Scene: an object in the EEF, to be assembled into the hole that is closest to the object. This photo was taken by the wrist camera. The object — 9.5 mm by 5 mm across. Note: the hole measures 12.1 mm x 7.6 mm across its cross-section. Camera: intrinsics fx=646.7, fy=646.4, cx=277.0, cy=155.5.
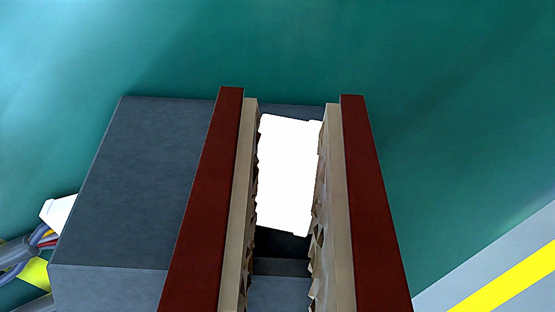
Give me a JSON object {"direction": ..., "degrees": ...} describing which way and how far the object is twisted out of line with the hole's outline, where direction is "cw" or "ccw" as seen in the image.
{"direction": "cw", "degrees": 11}

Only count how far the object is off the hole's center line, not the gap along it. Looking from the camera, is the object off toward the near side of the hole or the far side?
Far side

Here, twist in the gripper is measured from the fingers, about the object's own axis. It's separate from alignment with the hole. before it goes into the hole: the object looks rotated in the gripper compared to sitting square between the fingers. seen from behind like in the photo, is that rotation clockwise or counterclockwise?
clockwise

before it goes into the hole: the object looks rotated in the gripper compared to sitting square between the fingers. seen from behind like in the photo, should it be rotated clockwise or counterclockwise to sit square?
counterclockwise

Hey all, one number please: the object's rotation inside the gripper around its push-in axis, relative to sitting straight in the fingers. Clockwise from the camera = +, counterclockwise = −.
11°

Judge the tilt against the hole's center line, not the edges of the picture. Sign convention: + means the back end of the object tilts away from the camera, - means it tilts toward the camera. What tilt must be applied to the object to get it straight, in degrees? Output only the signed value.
+4

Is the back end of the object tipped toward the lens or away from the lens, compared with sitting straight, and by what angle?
Toward the lens, 4°

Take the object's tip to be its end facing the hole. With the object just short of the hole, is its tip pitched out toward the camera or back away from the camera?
Back away from the camera
